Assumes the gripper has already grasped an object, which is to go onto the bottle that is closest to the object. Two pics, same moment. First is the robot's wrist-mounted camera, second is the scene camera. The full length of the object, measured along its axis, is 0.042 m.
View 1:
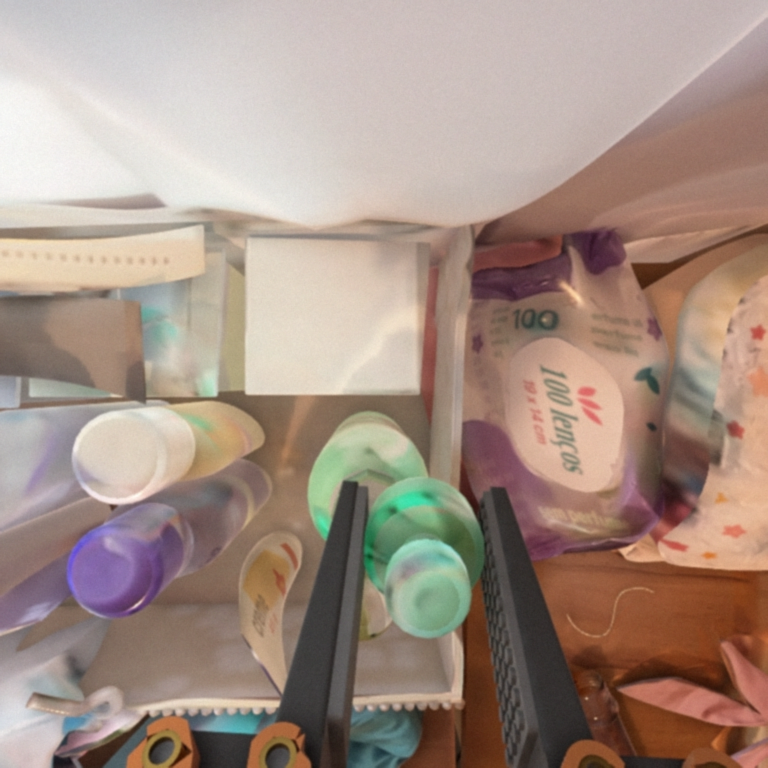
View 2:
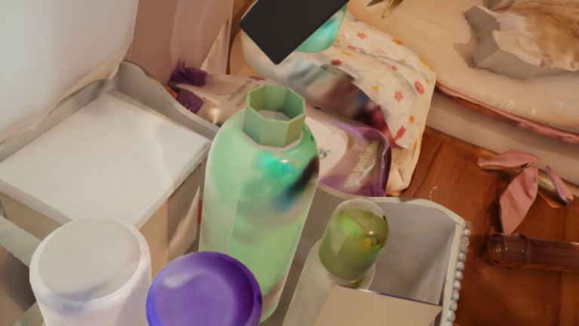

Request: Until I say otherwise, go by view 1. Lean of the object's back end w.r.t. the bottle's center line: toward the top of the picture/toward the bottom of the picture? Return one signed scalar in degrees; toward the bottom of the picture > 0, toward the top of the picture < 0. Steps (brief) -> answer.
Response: Leading end at (421, 530)
30 mm back along its center line: (425, 575)
If it were straight, that would be at (434, 567)
The difference has a component of 8.7 px toward the bottom of the picture
At about 4.1 px/mm, that's 8.7 / 4.1 = 2.1 mm
Its back end leans asin(2.1 / 30) = 4° that way, so its leading end points toward the top of the picture
Answer: 4
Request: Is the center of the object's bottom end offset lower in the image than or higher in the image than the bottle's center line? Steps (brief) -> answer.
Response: Leading end at (421, 530), bottle at (369, 514)
Gap along the axis ≈ 28.8 mm
Pushed straight on, it lands at (412, 507)
Its miss has a component of 6.6 px toward the top of the picture
Scale that way ≈ 2.76 px/mm
Offset = 6.6 / 2.76 = 2.4 mm
Answer: higher
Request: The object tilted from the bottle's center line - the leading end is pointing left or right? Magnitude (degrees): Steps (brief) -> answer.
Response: Leading end at (421, 530)
30 mm back along its center line: (425, 575)
If it were straight, that would be at (434, 567)
The difference has a component of 8.7 px left
At about 4.09 px/mm, that's 8.7 / 4.09 = 2.1 mm
Its back end leans asin(2.1 / 30) = 4° that way, so its leading end points right
Answer: 4 degrees right
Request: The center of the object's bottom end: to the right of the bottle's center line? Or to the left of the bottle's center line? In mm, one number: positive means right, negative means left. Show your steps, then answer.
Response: Leading end at (421, 530), bottle at (369, 514)
Gap along the axis ≈ 28.8 mm
Pushed straight on, it lands at (412, 507)
Its miss has a component of 43.0 px right
Scale that way ≈ 2.75 px/mm
Offset = 43.0 / 2.75 = 15.6 mm
Answer: 15.6
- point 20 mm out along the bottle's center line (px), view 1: (370, 530)
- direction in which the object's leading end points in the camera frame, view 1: [0.04, -0.07, 1.00]
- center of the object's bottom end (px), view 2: (298, 27)
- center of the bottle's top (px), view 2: (276, 102)
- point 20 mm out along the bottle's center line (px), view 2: (284, 63)
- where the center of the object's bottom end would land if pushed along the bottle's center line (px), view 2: (286, 83)
